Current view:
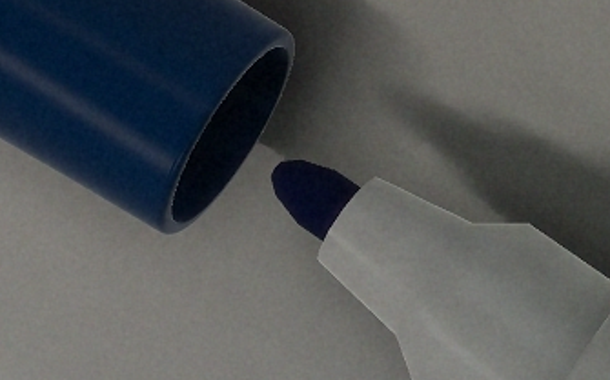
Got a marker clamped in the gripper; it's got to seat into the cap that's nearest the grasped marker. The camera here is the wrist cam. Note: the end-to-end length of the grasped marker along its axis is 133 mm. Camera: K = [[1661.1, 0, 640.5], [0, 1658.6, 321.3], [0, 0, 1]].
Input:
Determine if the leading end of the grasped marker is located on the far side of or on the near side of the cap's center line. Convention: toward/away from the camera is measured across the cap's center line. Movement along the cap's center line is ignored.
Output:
Near side
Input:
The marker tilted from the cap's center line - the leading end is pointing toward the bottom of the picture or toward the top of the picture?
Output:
Up
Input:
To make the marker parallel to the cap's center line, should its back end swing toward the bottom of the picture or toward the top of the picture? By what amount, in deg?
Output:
3.4° up
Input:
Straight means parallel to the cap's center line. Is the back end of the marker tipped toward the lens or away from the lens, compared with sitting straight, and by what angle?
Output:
Toward the lens, 2.4°
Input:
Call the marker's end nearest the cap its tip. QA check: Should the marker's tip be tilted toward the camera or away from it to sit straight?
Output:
The tip should be tilted 2.4° toward the camera.
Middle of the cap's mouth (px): (231, 135)
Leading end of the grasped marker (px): (274, 167)
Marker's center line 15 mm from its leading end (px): (460, 296)
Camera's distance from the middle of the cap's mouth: 11.7 cm
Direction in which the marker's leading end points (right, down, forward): [-0.82, -0.57, 0.02]
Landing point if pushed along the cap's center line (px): (220, 135)
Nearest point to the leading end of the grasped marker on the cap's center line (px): (284, 167)
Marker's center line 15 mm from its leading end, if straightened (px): (468, 285)
